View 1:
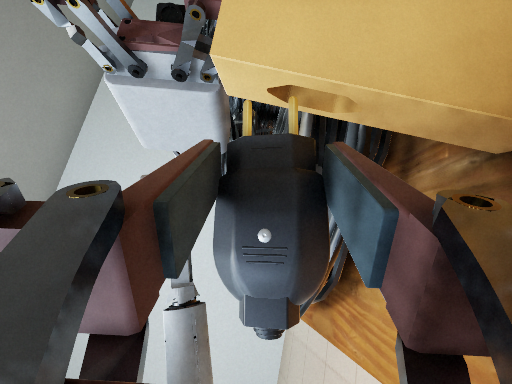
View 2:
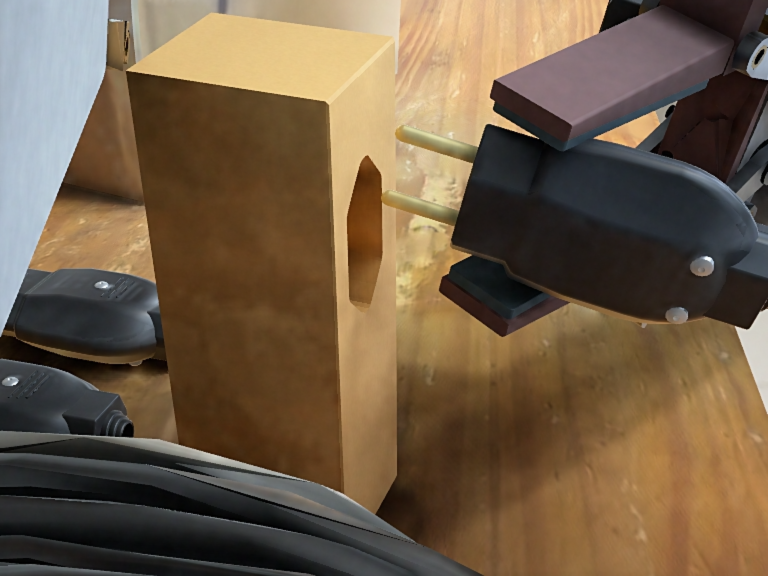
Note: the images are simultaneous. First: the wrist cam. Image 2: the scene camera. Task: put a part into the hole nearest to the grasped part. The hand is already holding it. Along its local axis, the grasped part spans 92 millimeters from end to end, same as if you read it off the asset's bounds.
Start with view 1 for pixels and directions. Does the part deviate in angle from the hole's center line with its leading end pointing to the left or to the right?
left

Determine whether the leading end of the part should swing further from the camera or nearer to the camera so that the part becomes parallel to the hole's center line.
nearer

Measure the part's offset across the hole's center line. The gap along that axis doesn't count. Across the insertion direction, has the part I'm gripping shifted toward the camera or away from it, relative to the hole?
It has shifted toward the camera.
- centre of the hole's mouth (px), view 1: [314, 100]
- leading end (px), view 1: [269, 98]
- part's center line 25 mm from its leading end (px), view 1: [269, 157]
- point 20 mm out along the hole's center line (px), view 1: [303, 146]
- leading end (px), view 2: [388, 163]
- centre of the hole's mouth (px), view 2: [365, 237]
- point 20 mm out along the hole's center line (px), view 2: [447, 253]
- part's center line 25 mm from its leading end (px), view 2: [495, 196]
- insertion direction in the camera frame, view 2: [-0.93, -0.19, 0.31]
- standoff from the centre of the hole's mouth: 4.6 mm
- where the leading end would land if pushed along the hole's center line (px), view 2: [369, 160]
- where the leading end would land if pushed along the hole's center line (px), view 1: [272, 87]

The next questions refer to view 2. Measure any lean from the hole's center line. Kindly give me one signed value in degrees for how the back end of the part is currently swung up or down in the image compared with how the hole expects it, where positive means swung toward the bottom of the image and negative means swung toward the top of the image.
+7°

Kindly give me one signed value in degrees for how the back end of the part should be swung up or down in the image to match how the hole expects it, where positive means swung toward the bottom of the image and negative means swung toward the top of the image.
-7°
